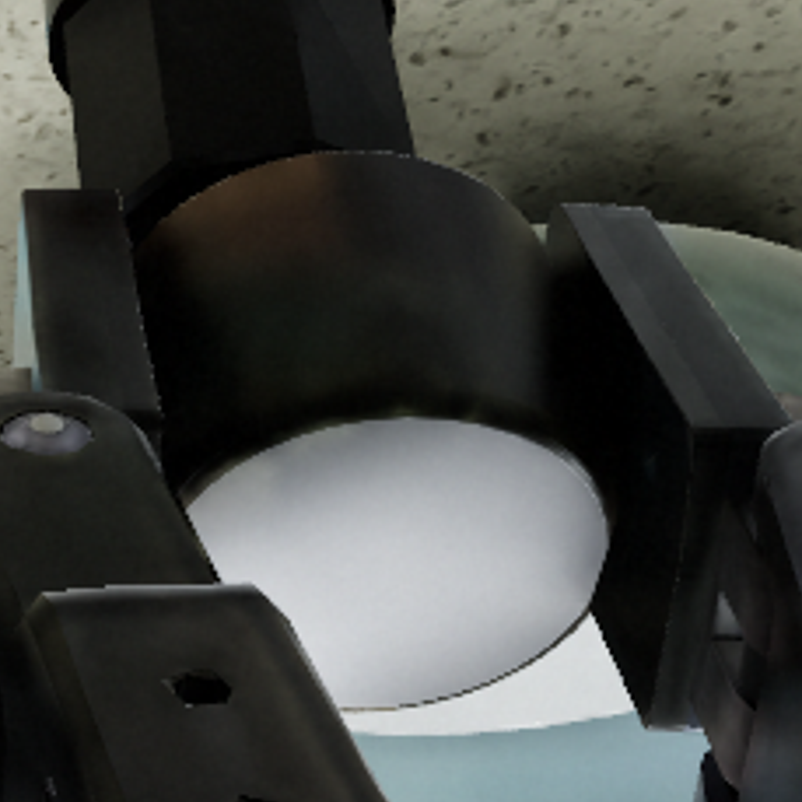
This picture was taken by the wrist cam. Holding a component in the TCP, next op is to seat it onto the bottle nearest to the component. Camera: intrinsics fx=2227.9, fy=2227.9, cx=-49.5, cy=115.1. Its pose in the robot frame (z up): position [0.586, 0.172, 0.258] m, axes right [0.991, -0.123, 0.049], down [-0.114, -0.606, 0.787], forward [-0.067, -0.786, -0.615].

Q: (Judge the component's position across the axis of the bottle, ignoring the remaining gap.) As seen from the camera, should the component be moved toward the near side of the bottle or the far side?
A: far
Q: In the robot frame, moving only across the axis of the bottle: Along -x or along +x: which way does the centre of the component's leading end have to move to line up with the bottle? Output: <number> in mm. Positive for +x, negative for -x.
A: -4.3
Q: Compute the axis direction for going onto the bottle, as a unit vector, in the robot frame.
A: [0.00, 0.00, -1.00]
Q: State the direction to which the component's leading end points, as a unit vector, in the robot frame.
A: [0.02, -0.22, -0.98]
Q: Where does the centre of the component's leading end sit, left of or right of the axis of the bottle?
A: right
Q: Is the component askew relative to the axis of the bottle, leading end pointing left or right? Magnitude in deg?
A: 0°
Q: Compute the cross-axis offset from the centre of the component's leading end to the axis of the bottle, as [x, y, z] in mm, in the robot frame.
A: [-4.3, -2.8, 0.0]
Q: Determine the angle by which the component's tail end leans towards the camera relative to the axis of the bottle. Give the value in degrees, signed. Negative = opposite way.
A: 13
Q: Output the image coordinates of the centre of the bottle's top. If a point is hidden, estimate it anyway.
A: (256, 246)
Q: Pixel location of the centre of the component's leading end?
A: (328, 315)
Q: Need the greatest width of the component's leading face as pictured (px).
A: 448
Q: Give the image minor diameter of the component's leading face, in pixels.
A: 313
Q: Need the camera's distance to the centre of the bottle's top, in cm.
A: 18.0 cm
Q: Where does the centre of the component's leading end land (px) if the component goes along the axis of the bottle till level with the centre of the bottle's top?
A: (311, 220)
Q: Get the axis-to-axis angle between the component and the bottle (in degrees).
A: 13
